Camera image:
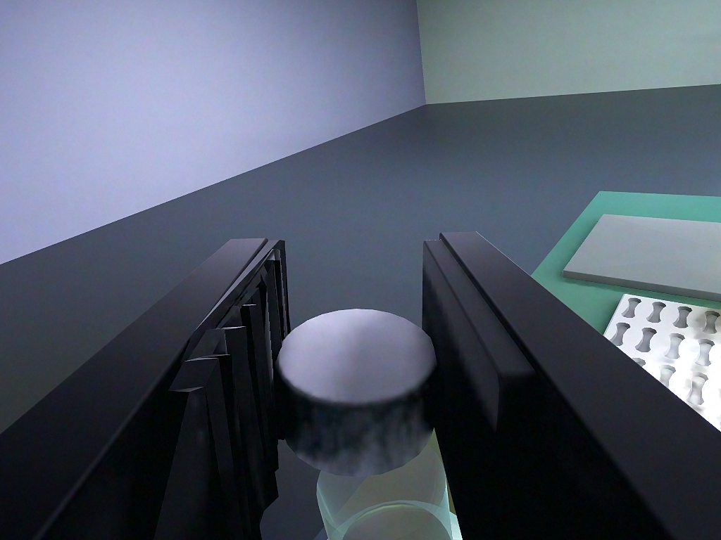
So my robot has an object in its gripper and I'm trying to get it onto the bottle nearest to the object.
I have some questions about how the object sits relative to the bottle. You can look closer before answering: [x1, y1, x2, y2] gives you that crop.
[220, 240, 520, 540]
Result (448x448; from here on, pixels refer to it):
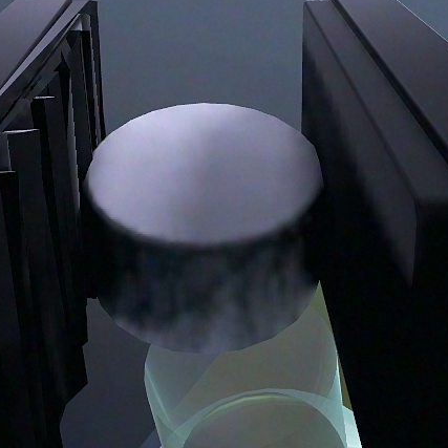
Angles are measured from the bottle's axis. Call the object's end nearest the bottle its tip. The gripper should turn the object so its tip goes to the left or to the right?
So the tip goes to the right.
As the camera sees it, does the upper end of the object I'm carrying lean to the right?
Yes
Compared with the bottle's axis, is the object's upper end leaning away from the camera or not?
no
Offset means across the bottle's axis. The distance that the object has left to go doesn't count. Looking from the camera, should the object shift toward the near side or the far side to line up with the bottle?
Near side
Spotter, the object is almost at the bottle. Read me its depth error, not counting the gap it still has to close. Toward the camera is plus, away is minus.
-3.2 mm
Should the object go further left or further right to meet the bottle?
right
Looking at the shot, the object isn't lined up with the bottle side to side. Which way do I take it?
Right
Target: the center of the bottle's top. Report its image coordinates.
(239, 357)
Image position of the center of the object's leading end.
(206, 265)
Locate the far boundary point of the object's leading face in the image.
(193, 194)
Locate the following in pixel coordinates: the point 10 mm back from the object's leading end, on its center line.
(204, 193)
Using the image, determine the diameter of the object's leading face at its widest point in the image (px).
227 px
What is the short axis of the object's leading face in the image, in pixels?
167 px
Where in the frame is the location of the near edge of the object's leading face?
(223, 360)
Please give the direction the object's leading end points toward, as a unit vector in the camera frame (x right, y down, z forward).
[0.01, 0.90, 0.44]
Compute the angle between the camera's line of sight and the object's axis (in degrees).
46 degrees
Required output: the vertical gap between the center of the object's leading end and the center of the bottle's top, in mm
11.4 mm
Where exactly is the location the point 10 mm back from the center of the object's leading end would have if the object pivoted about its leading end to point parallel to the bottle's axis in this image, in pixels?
(191, 193)
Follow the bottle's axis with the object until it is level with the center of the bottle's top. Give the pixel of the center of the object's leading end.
(221, 338)
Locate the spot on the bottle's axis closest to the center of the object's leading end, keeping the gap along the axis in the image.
(224, 283)
